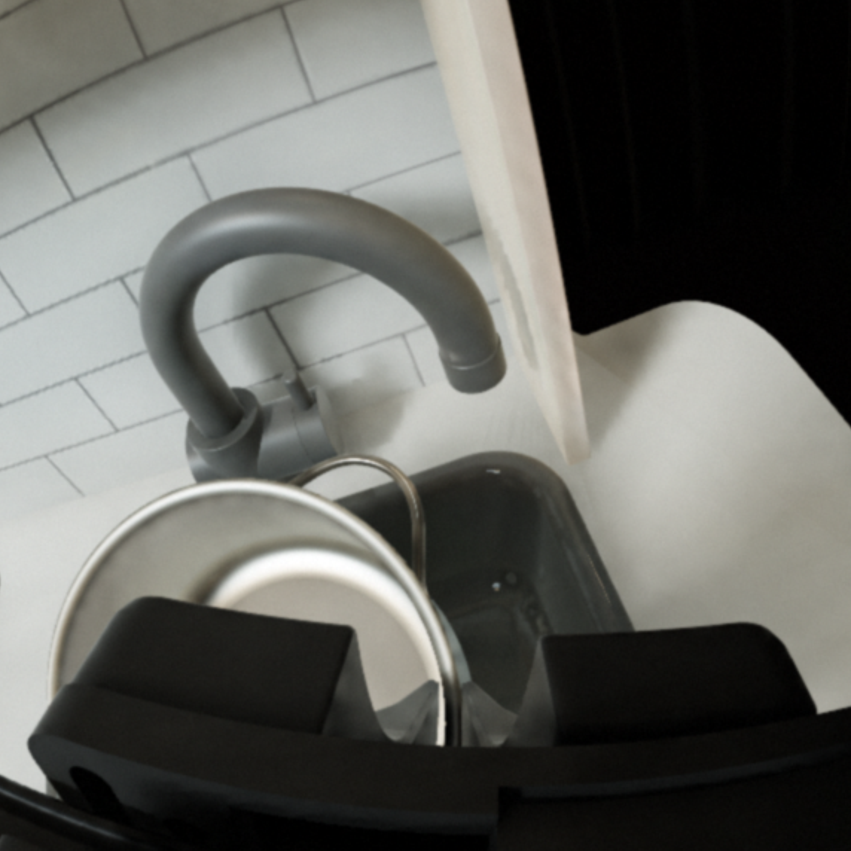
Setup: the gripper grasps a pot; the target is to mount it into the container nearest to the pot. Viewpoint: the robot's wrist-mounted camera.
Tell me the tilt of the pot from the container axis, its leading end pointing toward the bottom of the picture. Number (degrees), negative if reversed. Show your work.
Leading end at (303, 703)
10 mm back along its center line: (289, 703)
If it were straight, that would be at (288, 695)
The difference has a component of 6.8 px toward the bottom of the picture
At about 3.07 px/mm, that's 6.8 / 3.07 = 2.2 mm
Its rear end leans asin(2.2 / 10) = 13° that way, so its leading end points toward the top of the picture
=> -13
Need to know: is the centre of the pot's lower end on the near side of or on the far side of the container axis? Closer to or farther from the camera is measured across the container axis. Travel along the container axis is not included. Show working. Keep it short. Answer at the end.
Leading end at (303, 703), container at (290, 718)
Gap along the axis ≈ 21.1 mm
Pushed straight in, it lands at (330, 718)
Its miss has a component of 34.7 px to the near side
Scale that way ≈ 2.57 px/mm
Offset = 34.7 / 2.57 = 13.5 mm
=> Near side
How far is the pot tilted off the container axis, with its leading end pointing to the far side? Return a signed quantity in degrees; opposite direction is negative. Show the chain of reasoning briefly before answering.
Leading end at (303, 703)
10 mm back along its center line: (289, 703)
If it were straight, that would be at (288, 695)
The difference has a component of 3.9 px to the near side
At about 2.87 px/mm, that's 3.9 / 2.87 = 1.4 mm
Its rear end leans asin(1.4 / 10) = 8° that way, so its leading end points to the far side
=> 8
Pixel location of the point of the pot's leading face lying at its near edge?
(450, 765)
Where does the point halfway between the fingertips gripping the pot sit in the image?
(448, 693)
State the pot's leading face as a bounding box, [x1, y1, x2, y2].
[174, 557, 459, 849]
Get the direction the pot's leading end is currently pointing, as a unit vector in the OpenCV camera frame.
[0.18, 0.58, 0.79]
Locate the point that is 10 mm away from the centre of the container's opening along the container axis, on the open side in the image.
(277, 711)
